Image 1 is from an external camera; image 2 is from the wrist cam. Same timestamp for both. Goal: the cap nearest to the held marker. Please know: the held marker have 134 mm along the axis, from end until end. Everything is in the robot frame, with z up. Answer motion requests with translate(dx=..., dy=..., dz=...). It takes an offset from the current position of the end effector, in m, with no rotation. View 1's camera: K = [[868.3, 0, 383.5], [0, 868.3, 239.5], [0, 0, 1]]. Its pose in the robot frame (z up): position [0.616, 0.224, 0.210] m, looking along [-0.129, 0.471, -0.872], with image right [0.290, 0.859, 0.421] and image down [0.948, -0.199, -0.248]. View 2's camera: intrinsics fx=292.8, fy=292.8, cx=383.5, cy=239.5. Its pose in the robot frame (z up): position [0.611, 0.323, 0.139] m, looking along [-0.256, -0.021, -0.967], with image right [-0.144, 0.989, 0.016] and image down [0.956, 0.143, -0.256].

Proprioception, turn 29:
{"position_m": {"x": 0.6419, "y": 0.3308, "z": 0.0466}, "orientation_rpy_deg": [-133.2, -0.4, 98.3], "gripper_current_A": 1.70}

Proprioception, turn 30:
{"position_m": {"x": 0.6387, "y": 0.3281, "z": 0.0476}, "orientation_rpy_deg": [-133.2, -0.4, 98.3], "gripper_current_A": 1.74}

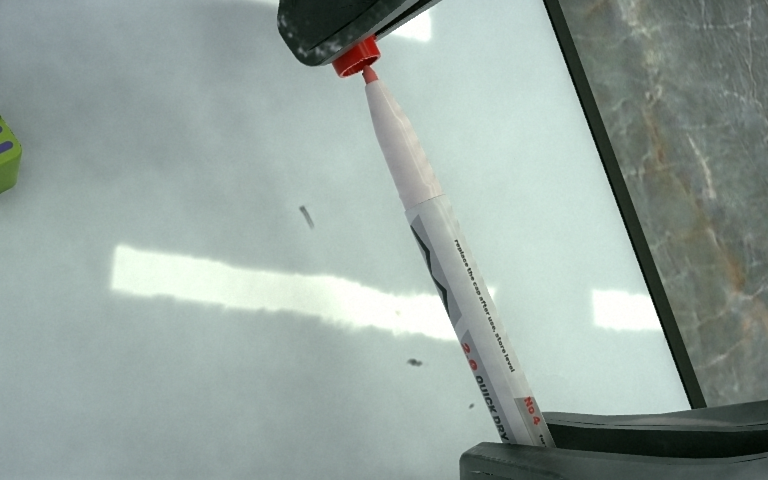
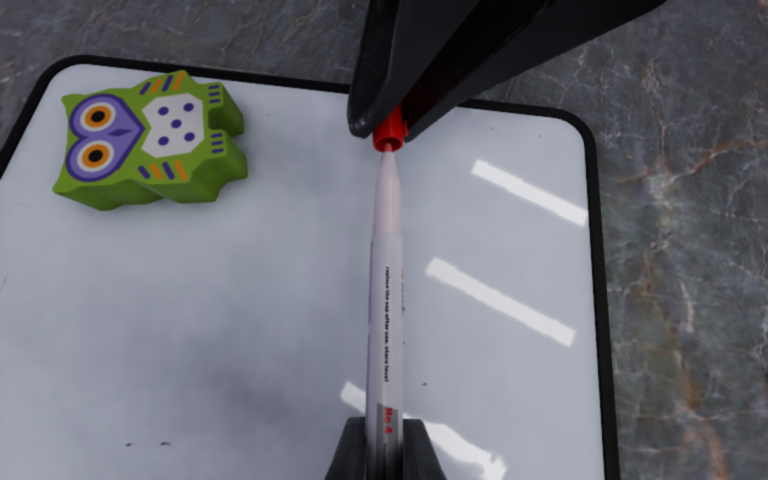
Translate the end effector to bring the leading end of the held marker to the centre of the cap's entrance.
translate(dx=-0.0009, dy=0.0000, dz=-0.0022)
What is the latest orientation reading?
[-133.2, -0.4, 98.3]
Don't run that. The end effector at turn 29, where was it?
{"x": 0.6419, "y": 0.3308, "z": 0.0466}
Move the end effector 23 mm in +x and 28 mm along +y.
translate(dx=0.0230, dy=0.0280, dz=0.0000)
